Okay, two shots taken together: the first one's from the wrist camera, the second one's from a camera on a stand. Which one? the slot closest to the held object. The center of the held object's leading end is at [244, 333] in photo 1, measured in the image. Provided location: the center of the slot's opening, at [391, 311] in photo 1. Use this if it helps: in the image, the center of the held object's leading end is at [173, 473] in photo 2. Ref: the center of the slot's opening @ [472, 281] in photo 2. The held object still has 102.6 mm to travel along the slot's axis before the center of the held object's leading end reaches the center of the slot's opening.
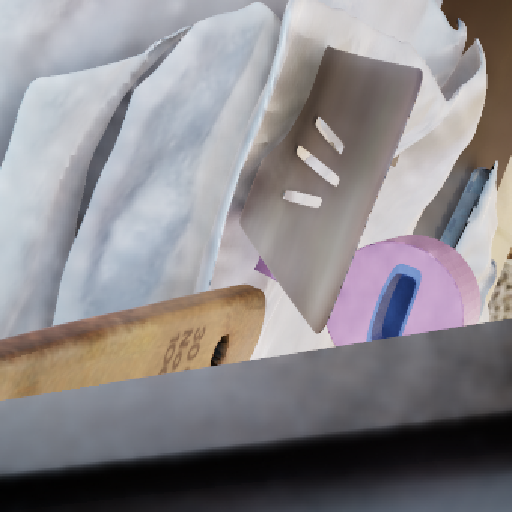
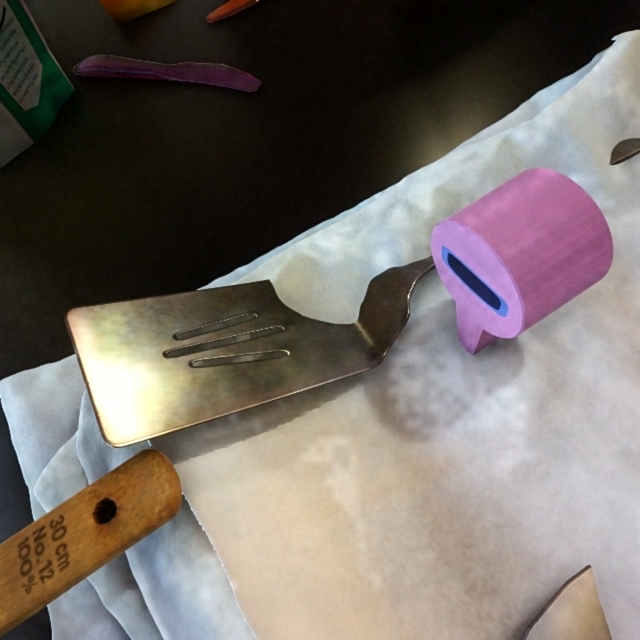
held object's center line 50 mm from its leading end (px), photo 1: [132, 371]
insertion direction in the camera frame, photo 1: [0.42, 0.00, 0.91]
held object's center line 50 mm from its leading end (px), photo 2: [17, 576]
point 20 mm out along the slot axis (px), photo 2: [417, 317]
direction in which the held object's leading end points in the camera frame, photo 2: [0.83, -0.54, 0.10]
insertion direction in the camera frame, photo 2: [0.84, -0.53, 0.13]
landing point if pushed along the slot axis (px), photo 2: [459, 288]
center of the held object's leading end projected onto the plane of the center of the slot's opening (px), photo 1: [367, 283]
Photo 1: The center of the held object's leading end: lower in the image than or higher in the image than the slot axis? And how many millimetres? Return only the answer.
higher, 8 mm
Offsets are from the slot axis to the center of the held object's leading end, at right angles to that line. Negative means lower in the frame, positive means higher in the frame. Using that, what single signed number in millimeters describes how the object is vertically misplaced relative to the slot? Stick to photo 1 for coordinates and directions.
+8 mm
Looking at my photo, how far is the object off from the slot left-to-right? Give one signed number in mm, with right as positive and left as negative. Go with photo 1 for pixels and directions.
-7 mm
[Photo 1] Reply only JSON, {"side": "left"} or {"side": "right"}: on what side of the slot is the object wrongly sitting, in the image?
{"side": "left"}
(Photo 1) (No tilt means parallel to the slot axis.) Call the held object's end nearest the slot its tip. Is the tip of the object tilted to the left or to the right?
The tip is tilted to the right.
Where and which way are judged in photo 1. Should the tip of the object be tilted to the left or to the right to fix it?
The tip should be tilted to the left.
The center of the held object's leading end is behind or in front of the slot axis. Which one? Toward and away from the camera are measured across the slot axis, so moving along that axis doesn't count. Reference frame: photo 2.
behind
